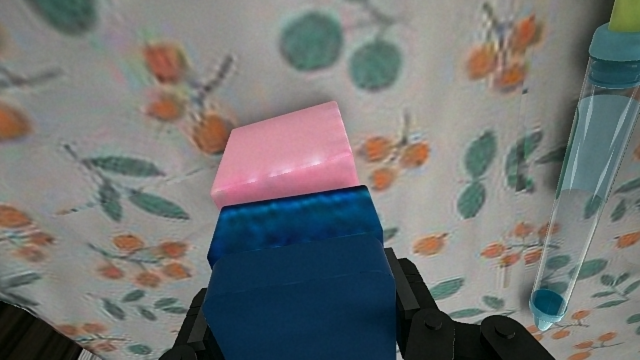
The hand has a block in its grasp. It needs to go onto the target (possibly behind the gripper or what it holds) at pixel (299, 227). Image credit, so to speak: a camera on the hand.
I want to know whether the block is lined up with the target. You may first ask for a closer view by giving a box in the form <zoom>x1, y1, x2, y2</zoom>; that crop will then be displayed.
<zoom>110, 0, 470, 360</zoom>
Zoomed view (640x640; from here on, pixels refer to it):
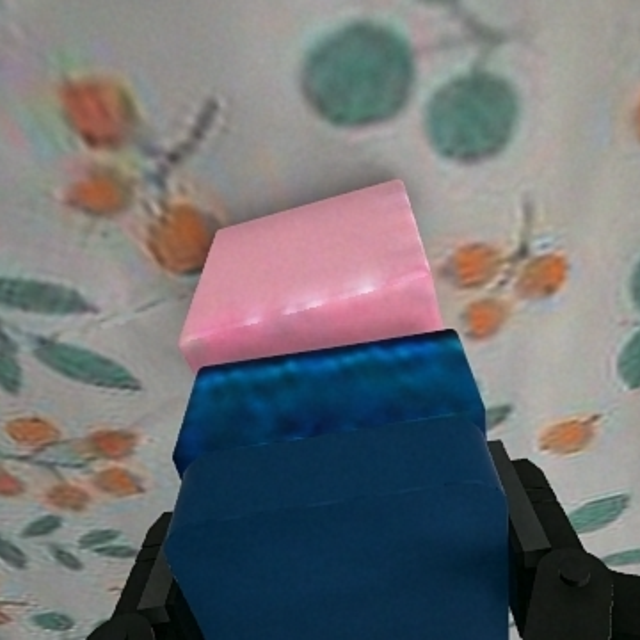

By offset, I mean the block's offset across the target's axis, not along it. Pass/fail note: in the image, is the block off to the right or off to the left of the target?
Off to the right

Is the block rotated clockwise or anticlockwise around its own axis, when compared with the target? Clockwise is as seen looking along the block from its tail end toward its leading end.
clockwise

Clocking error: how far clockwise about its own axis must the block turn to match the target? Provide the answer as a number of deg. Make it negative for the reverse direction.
-8

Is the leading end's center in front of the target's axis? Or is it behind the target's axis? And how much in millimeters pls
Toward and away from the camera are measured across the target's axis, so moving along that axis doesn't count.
0.9 mm in front

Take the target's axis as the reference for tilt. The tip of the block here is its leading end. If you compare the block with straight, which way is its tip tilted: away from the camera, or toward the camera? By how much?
Away from the camera, 5 degrees

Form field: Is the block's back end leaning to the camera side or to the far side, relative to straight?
The back end leans 5° to the camera side.
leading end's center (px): [346, 440]
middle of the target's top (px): [337, 404]
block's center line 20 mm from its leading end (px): [350, 497]
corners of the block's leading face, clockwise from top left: [197, 364], [456, 324], [468, 502], [257, 535]
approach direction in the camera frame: [-0.07, -0.58, 0.81]
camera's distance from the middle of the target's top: 17.0 cm
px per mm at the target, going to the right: 3.4
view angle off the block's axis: 42°
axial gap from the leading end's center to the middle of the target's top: 15.1 mm
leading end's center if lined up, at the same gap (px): [338, 443]
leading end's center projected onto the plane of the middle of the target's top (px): [345, 402]
